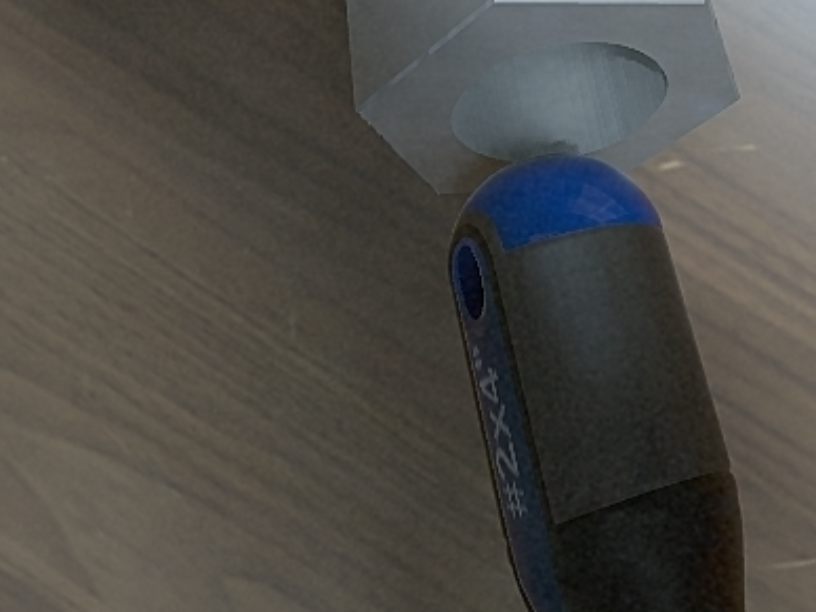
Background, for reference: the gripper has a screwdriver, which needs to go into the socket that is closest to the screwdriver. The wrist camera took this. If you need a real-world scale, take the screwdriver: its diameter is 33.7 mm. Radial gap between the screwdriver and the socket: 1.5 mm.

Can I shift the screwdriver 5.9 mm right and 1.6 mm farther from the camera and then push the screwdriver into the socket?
No. Tilt the screwdriver's rear end 3 degrees left and 10 degrees closer to the camera, pivoting on its leading end. Then make that move, and slide it straight in.
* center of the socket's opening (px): x=561, y=106
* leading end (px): x=535, y=165
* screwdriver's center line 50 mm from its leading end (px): x=615, y=489
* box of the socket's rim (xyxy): [450, 42, 666, 161]
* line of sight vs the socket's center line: 59 degrees
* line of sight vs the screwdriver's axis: 72 degrees
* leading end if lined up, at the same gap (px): x=572, y=162
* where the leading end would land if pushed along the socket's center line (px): x=525, y=108
